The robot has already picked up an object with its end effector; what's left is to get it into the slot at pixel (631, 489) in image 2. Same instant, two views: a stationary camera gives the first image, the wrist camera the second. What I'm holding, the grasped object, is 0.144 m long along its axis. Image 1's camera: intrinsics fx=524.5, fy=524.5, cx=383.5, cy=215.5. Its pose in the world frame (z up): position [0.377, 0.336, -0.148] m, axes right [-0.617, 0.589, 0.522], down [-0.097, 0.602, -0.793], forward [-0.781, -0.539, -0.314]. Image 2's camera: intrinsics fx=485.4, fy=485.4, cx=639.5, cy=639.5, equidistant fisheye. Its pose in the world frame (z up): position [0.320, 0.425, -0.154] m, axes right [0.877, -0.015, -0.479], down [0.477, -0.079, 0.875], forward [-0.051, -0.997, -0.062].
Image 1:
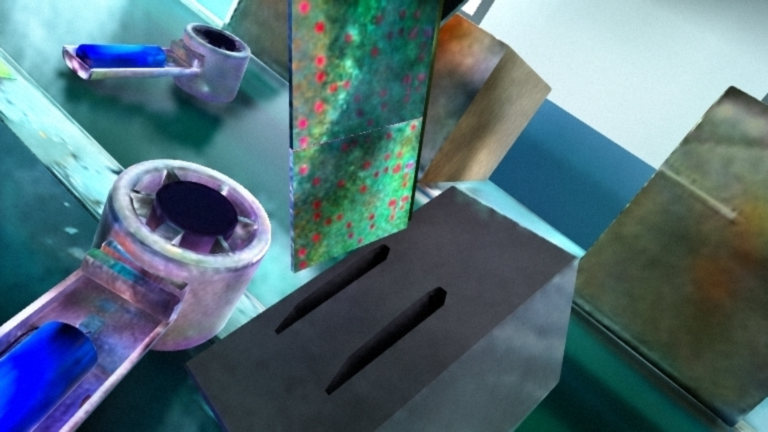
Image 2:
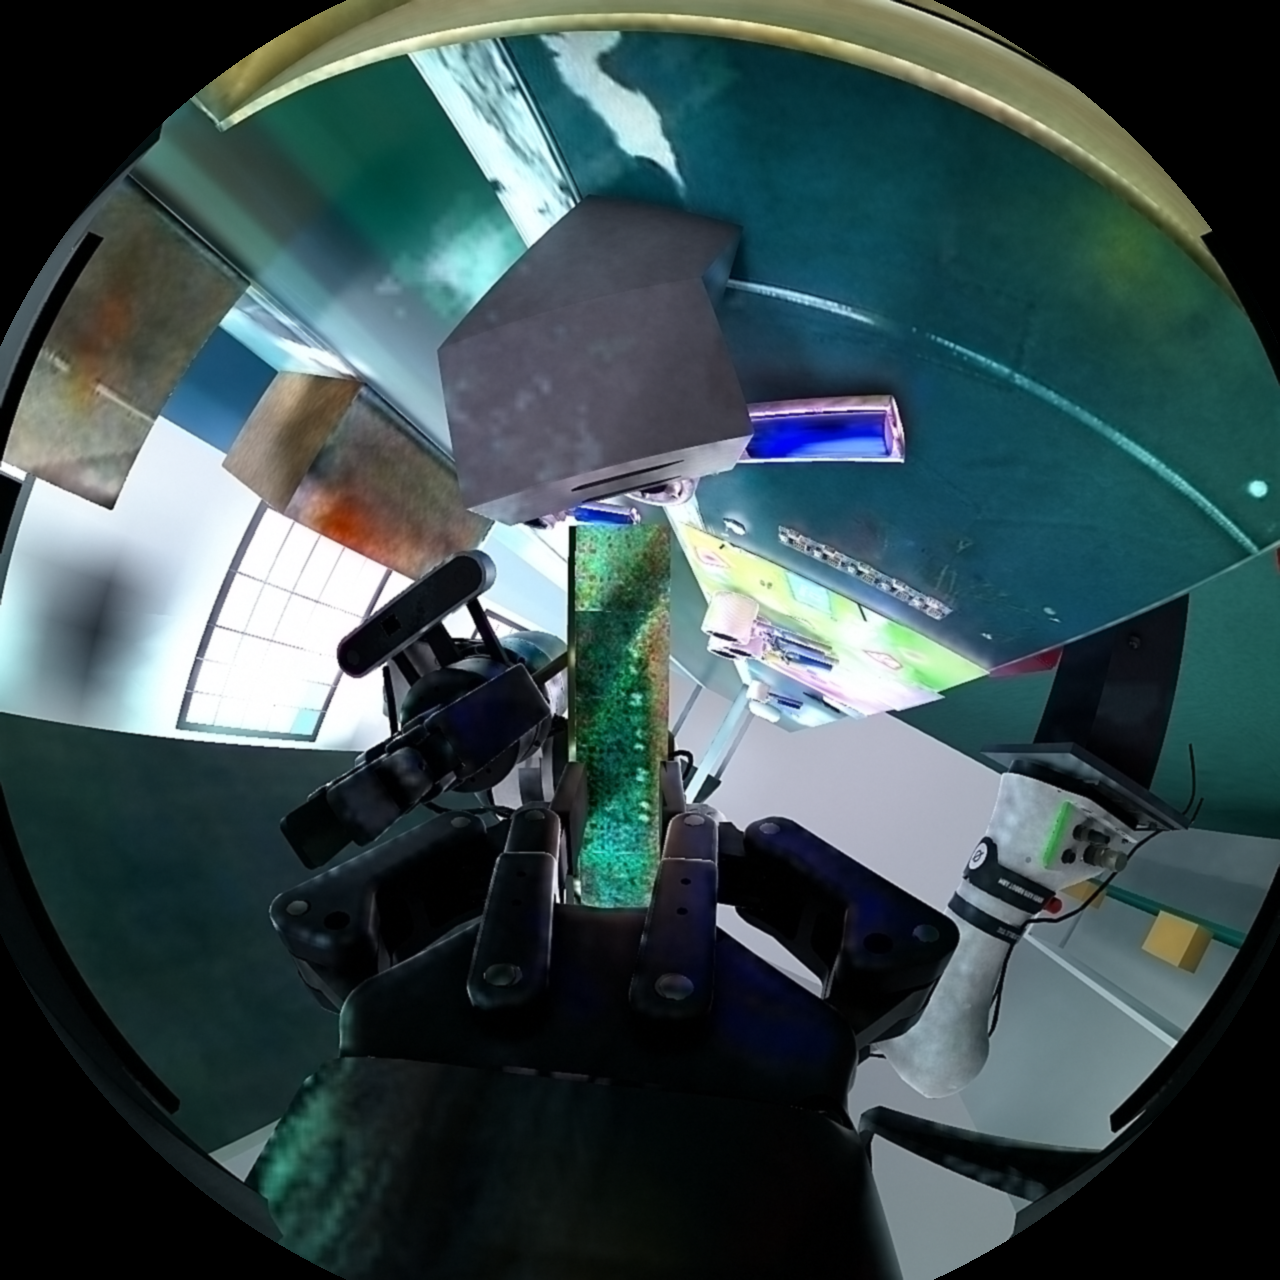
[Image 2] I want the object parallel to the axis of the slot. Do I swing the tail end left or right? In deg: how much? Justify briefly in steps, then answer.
Leading end at [619, 525]
50 mm back along its center line: [617, 677]
If it were straight, that would be at [655, 671]
The difference has a component of 37.5 px left
At about 3.02 px/mm, that's 37.5 / 3.02 = 12.4 mm
Its tail end leans asin(12.4 / 50) = 14° that way, so its leading end points right
Final answer: Right, 14°
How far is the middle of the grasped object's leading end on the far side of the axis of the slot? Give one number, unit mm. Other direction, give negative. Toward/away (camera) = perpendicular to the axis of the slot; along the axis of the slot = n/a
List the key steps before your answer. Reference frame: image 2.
Image 2: leading end at [619, 525], slot at [631, 489]
Image 1: leading end at [354, 242], slot at [333, 285]
Let g be the gap along the axis, d the offset away from image 2's camera, and s the offset to the right in image 2
s ≈ -6.8 mm
In image 2 it looks 10.6 mm out along the axis: 0.98 g + 0.21 d = 10.6
In image 1 it looks 7.8 mm out along the axis: 0.68 g + 0.68 d - 0.27 s = 7.8
Solving: g = 11.4 mm, d = -2.6 mm
Final answer: -2.6
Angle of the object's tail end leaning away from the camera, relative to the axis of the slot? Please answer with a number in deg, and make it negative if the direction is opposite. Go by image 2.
-3
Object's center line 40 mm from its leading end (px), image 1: [367, 69]
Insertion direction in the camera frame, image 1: [0.13, 0.74, 0.66]
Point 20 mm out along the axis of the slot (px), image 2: [645, 545]
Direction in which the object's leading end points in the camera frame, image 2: [0.01, -1.00, -0.05]
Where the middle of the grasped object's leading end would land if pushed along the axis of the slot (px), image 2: [611, 492]
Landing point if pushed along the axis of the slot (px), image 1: [362, 276]
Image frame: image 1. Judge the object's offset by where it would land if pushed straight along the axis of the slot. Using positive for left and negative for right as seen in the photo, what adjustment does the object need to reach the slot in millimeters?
+7.3 mm
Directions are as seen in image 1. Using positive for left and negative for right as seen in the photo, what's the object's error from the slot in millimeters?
-7.3 mm
